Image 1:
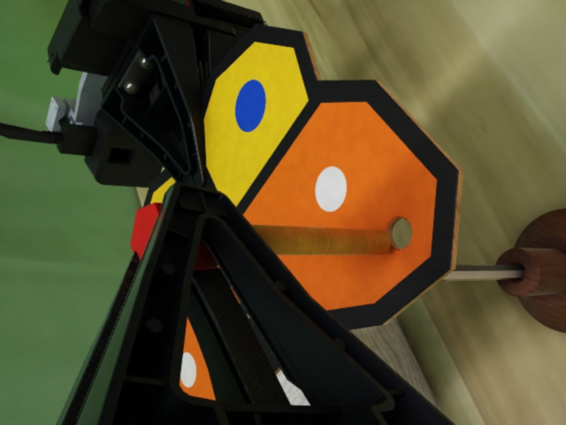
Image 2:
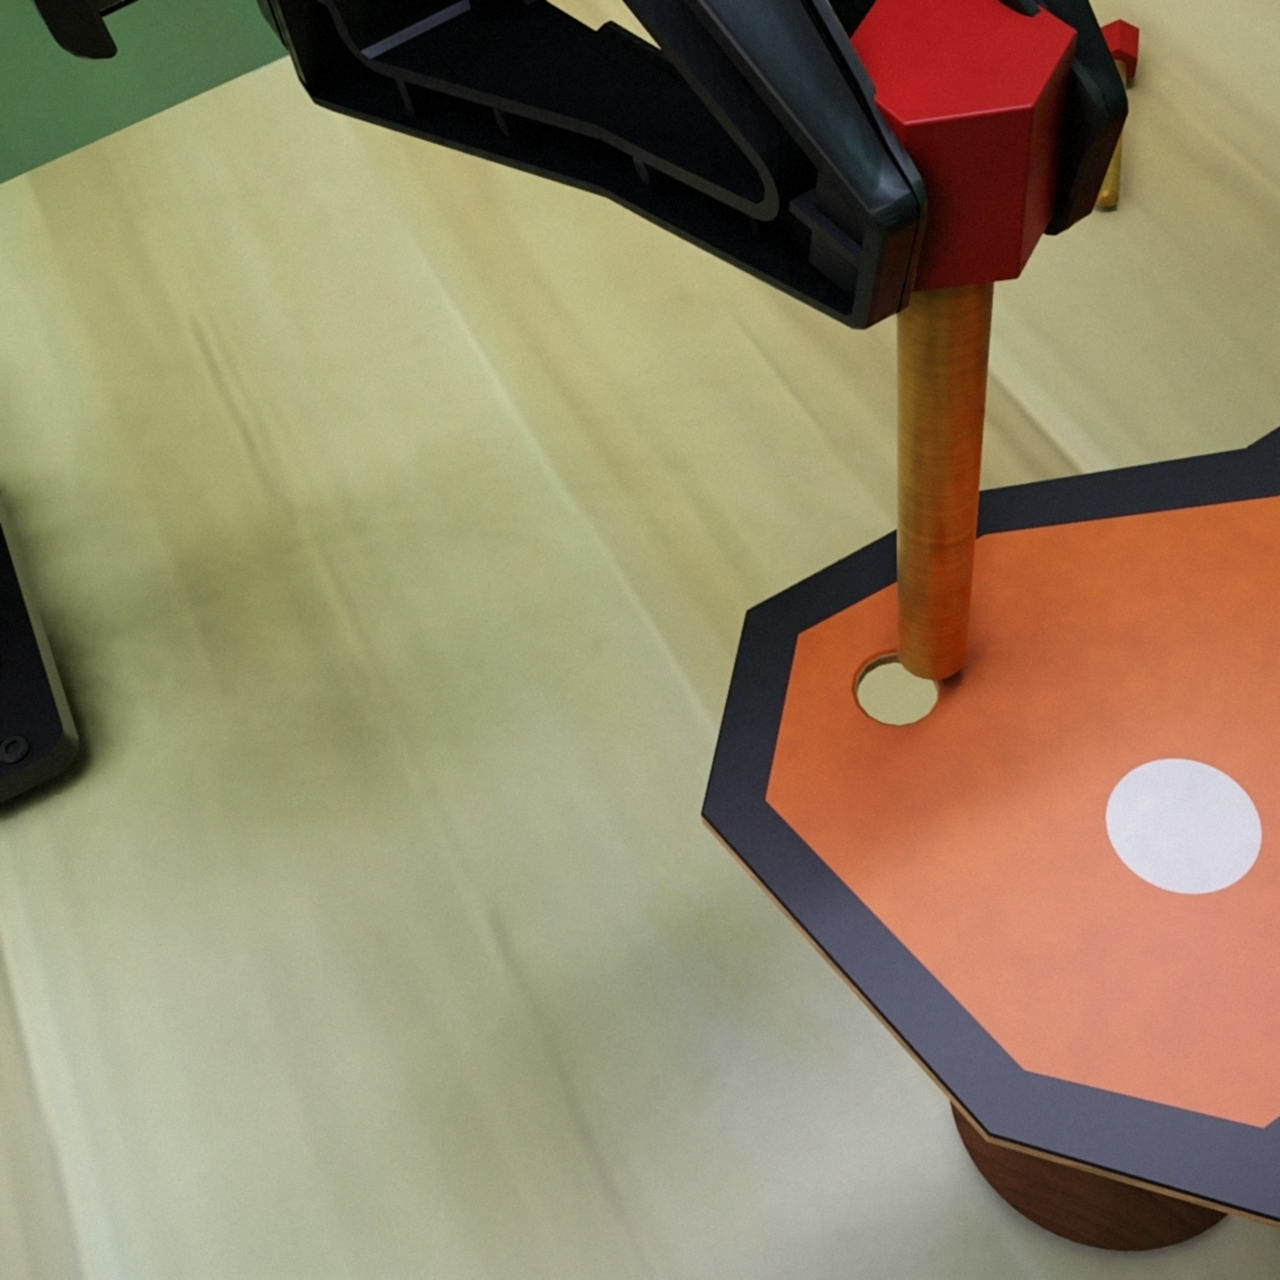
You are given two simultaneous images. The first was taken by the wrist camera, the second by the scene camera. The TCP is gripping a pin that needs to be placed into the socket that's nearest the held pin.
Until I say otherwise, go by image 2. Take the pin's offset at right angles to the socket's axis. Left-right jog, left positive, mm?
4 mm
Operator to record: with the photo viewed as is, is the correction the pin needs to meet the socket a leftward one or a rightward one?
Leftward
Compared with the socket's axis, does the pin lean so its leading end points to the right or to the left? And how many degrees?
0 deg
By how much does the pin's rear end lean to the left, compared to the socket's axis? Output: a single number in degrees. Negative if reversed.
0
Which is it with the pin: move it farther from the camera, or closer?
Move it closer to the camera, 3 mm.
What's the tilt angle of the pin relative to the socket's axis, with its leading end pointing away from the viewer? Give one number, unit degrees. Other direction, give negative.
0
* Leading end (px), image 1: [384, 242]
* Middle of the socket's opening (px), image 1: [398, 233]
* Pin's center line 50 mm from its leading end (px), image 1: [257, 240]
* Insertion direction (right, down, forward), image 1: [0.77, 0.04, 0.63]
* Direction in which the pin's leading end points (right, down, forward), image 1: [0.77, 0.04, 0.64]
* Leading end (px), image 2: [931, 657]
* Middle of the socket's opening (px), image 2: [897, 686]
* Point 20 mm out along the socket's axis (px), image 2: [898, 592]
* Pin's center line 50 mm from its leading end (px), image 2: [942, 361]
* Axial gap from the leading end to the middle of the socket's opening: 2 mm
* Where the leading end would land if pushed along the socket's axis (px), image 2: [931, 667]
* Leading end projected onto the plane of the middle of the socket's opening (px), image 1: [389, 242]
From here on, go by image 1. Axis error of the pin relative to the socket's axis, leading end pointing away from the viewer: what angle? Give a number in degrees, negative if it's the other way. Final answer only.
0
